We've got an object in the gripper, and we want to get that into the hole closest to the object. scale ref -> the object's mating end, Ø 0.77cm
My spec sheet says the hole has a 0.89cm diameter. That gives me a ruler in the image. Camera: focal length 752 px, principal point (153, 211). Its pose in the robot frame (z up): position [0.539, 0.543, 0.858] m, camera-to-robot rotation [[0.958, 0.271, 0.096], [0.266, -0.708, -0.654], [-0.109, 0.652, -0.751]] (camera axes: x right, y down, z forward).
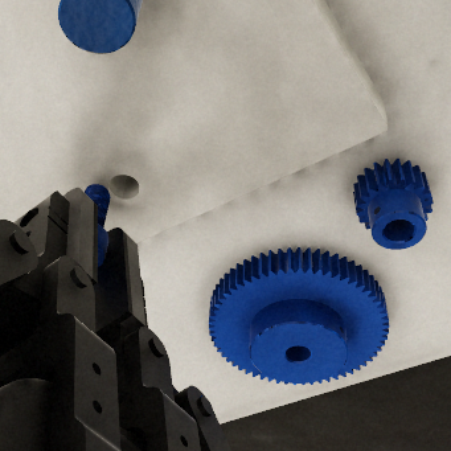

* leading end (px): (97, 194)
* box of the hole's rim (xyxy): [109, 175, 139, 199]
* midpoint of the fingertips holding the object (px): (79, 247)
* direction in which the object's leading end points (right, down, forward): [0.10, -0.63, 0.77]
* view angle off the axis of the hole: 40°
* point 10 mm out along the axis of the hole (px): (119, 209)
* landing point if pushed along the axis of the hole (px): (99, 187)

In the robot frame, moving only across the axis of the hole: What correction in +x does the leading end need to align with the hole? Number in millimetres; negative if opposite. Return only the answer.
7.0

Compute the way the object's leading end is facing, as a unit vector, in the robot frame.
[0.00, -0.03, -1.00]

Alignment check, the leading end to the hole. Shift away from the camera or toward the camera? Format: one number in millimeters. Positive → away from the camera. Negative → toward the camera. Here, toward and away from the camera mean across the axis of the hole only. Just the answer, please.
-2.0

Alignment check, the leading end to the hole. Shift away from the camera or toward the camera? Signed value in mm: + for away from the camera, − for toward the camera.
-2.0

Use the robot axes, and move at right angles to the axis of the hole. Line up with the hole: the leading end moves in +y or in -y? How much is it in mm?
+y, 2.4 mm

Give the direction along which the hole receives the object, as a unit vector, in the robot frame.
[0.00, 0.00, -1.00]

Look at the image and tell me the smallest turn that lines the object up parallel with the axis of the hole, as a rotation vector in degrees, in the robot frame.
[2, 0, 0]
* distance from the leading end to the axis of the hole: 7.4 mm
